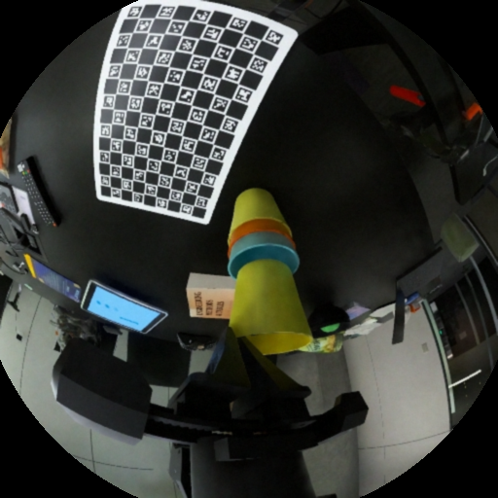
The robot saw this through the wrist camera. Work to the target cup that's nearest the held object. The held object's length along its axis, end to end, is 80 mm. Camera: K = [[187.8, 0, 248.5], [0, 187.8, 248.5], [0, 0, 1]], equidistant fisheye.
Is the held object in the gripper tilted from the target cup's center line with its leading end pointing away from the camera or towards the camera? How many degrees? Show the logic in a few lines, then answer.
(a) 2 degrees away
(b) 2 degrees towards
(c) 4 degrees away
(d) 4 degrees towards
If it were straight, the held object would be seen about 58° from end-on
It's seen about 54° from end-on
Its back end leans 58 - 54 = 4° towards the camera, so its leading end points away from the camera
So: c
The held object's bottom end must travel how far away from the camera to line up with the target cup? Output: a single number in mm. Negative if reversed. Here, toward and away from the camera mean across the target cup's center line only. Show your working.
Leading end at (264, 274), target cup at (264, 268)
Gap along the axis ≈ 3.2 mm
Pushed straight in, it lands at (264, 272)
Its miss has a component of 3.6 px away from the camera
Scale that way ≈ 0.5 px/mm
Offset = 3.6 / 0.5 = 7.2 mm
So: -7.2
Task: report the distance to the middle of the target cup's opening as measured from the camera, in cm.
20.4 cm
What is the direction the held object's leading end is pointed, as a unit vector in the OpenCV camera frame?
[-0.01, -0.72, 0.69]
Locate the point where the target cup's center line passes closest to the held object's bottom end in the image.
(264, 270)
